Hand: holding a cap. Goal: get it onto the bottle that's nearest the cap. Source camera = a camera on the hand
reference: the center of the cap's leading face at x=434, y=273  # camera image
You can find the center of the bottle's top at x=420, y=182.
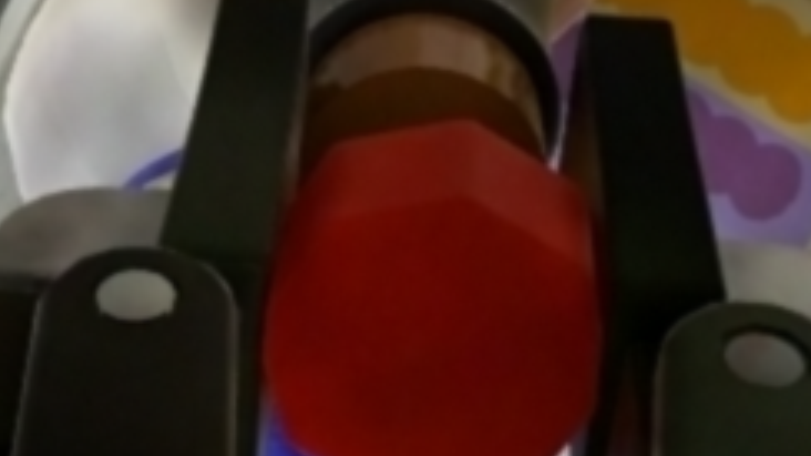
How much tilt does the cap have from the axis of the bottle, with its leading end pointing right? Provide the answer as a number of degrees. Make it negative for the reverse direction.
1

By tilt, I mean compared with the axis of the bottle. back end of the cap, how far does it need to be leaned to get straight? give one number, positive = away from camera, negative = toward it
+4°

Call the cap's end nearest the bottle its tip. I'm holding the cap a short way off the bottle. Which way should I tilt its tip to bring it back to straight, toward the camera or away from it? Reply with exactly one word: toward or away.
toward

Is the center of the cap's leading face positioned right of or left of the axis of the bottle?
right

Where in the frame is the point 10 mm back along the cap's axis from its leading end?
x=434, y=338

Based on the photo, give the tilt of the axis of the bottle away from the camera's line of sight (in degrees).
27 deg

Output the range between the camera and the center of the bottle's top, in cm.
14.1 cm

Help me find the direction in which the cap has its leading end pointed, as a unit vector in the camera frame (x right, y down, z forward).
[0.07, -0.41, 0.91]

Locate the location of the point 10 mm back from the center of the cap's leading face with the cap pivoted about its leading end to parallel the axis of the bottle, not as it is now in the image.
x=437, y=348

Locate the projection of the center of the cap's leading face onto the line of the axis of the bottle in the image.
x=423, y=266

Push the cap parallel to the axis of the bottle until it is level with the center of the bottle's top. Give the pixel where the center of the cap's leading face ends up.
x=431, y=189

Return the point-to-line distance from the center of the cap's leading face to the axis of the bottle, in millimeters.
1.1 mm
